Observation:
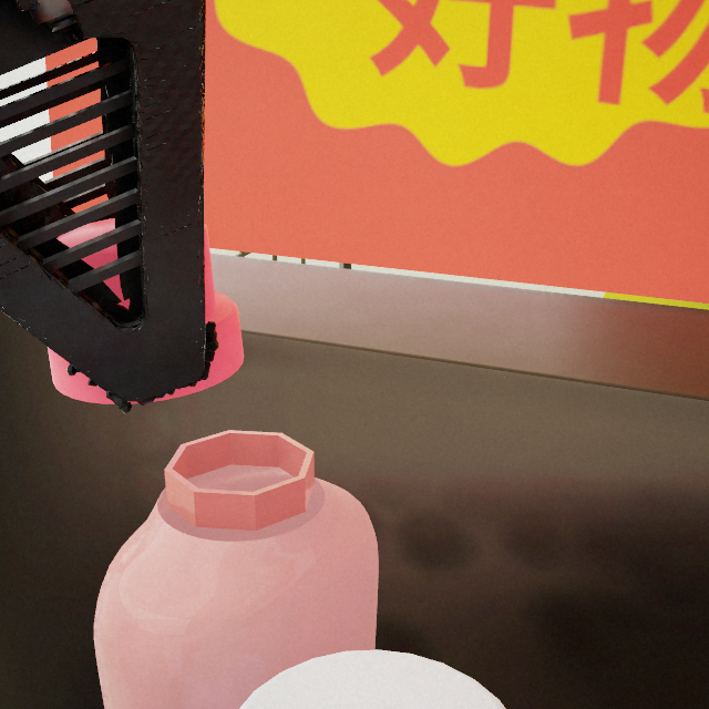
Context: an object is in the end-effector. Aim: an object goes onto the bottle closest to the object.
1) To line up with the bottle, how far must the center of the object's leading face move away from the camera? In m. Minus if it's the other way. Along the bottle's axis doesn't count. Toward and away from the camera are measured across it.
0.000
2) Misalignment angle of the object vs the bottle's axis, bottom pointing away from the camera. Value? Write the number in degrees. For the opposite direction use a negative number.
0
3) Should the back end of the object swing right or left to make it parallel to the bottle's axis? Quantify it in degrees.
3 degrees right
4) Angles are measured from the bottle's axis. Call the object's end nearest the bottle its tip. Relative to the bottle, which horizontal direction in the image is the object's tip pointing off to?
Right
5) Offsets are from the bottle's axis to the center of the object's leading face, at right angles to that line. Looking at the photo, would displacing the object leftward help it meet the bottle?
No
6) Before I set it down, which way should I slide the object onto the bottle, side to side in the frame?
Right
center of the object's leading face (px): (149,365)
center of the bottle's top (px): (240,460)
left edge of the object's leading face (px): (53,376)
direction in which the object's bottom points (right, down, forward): [0.05, 0.93, 0.36]
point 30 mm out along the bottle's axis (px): (235,321)
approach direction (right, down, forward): [0.00, 0.94, 0.34]
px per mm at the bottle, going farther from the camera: 2.2
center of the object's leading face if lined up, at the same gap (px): (236,360)
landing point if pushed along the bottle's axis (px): (157,467)
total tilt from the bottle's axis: 3 degrees
